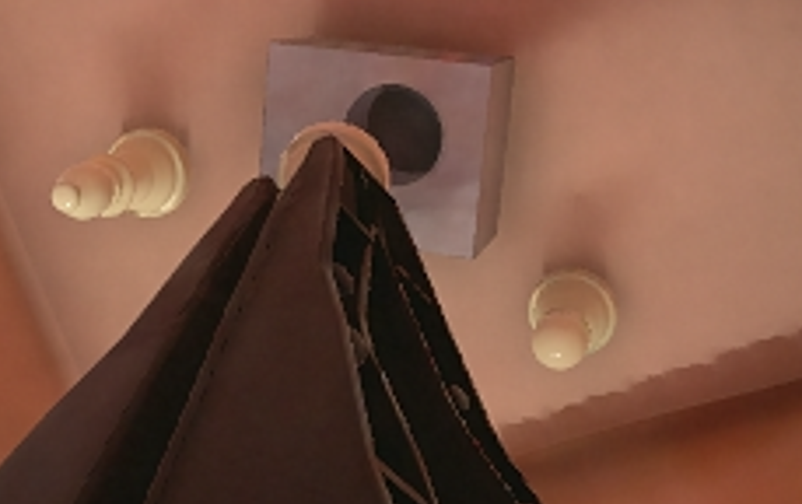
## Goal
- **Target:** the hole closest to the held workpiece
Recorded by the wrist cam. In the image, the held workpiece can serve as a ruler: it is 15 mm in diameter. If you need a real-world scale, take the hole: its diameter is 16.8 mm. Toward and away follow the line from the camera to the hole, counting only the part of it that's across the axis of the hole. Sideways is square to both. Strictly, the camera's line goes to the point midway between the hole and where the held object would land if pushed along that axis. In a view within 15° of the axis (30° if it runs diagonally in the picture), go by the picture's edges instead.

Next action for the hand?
Tilt the held workpiece's tail end 13 degrees up in the image, pivoting on its leading end. Shift the held workpiece 1.6 mm up in the image. Then guide it straight in.

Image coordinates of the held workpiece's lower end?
(336, 172)

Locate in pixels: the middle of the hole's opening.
(392, 135)

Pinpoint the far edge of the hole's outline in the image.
(347, 156)

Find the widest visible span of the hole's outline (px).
103 px

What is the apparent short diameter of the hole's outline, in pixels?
98 px

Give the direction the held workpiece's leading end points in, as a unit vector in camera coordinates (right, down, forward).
[0.23, -0.33, 0.91]

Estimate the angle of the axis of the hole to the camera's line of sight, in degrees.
17 degrees

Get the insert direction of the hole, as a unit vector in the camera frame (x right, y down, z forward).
[0.32, -0.12, 0.94]
